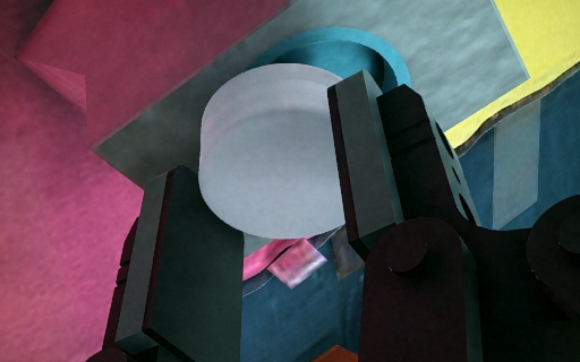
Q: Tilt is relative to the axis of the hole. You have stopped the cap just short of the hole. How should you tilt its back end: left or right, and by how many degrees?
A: Right, 12°
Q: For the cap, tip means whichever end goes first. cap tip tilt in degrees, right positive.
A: 12
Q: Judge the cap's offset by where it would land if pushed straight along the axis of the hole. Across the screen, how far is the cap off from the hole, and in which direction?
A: 7.7 mm to the left
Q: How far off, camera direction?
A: 4.1 mm too close to the camera.
